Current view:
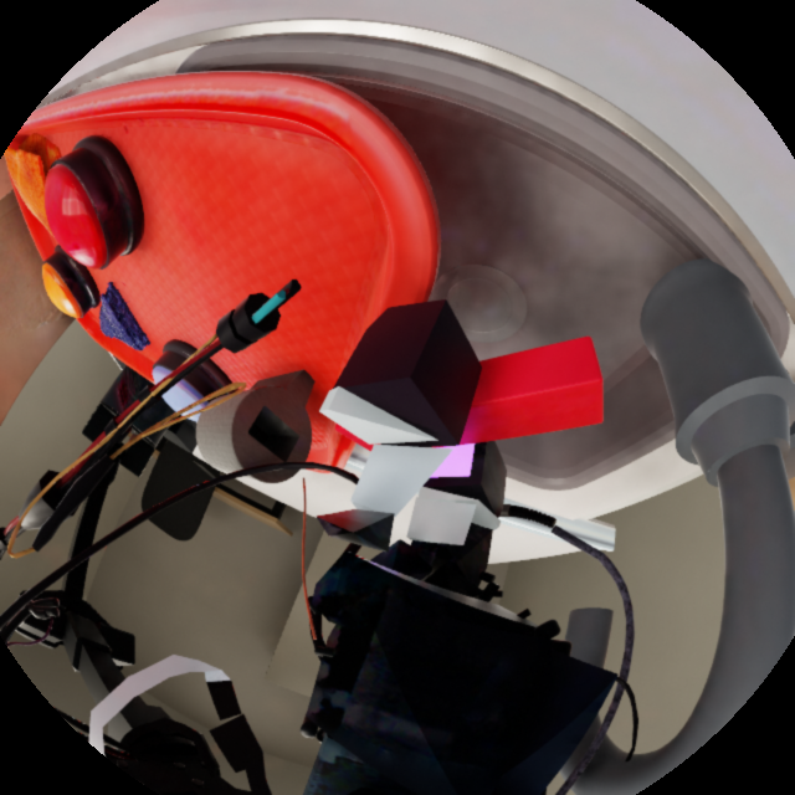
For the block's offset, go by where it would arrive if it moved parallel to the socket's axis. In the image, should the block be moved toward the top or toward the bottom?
Bottom

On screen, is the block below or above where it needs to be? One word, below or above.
above

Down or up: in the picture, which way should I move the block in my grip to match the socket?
down

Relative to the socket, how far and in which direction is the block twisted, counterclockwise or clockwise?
It's twisted 11° counterclockwise.

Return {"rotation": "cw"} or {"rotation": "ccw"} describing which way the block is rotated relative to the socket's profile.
{"rotation": "ccw"}

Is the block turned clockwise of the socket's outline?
No.

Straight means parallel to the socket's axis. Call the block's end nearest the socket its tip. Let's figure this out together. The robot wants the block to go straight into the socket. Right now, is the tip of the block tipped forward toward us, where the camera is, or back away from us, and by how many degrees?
Forward toward us, 4 degrees.

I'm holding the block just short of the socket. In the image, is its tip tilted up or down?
Down

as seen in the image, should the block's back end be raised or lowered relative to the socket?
it should be lowered.

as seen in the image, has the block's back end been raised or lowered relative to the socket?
it's been raised.
